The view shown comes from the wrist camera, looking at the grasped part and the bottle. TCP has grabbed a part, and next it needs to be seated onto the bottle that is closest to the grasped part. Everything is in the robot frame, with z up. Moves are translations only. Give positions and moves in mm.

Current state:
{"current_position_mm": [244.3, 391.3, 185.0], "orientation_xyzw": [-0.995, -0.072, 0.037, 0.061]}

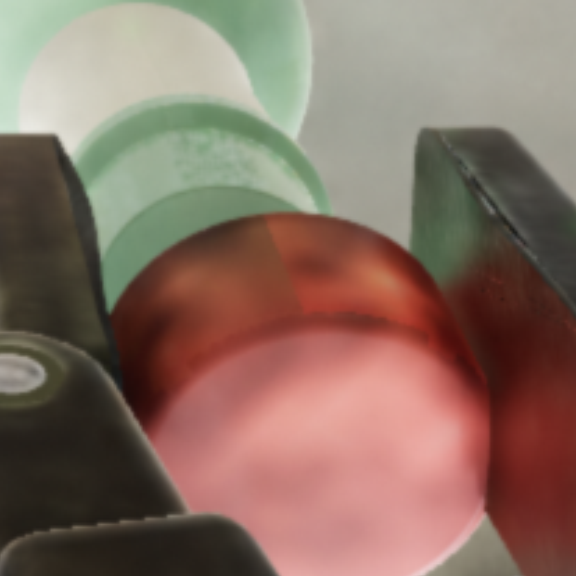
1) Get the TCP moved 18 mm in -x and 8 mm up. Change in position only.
[-18.0, 0.0, 8.0]
